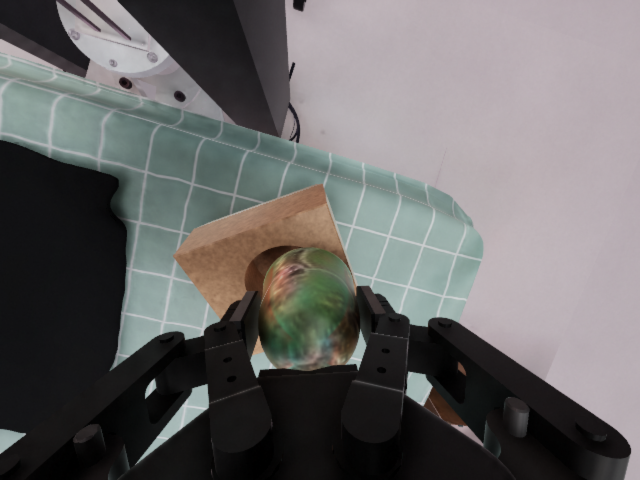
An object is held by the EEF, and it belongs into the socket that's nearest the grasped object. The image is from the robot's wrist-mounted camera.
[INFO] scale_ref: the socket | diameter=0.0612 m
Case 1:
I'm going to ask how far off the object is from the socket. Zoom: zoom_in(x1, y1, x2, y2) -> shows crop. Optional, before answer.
zoom_in(160, 180, 410, 430)
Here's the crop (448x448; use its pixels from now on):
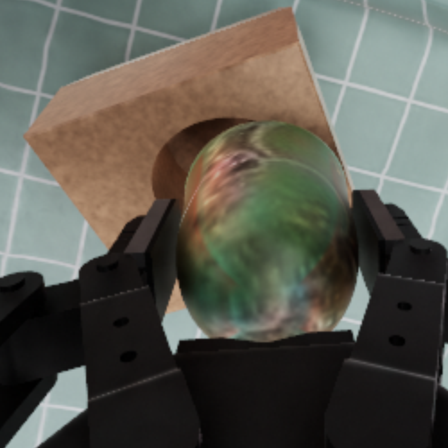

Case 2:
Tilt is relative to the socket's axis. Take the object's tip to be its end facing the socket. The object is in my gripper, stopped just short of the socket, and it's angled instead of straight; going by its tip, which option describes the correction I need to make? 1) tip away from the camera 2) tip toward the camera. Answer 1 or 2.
2

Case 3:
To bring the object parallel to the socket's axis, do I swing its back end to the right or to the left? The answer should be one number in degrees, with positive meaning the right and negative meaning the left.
1

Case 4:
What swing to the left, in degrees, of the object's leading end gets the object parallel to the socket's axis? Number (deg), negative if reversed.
1

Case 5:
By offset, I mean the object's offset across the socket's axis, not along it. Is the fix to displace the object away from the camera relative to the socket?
Yes

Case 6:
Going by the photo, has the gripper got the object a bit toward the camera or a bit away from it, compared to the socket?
A bit toward the camera, 1.6 mm.
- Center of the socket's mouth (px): x=231, y=184
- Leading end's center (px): x=266, y=196
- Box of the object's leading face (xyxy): [185, 119, 346, 267]
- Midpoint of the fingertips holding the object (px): x=267, y=226
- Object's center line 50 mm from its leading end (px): x=267, y=276
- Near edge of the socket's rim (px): x=230, y=117
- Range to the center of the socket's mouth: 19.0 cm
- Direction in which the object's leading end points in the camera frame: [-0.05, -0.25, 0.97]
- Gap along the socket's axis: 9.0 mm
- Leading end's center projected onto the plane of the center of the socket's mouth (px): x=266, y=181
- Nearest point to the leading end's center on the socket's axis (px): x=230, y=199
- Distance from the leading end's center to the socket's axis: 13.6 mm
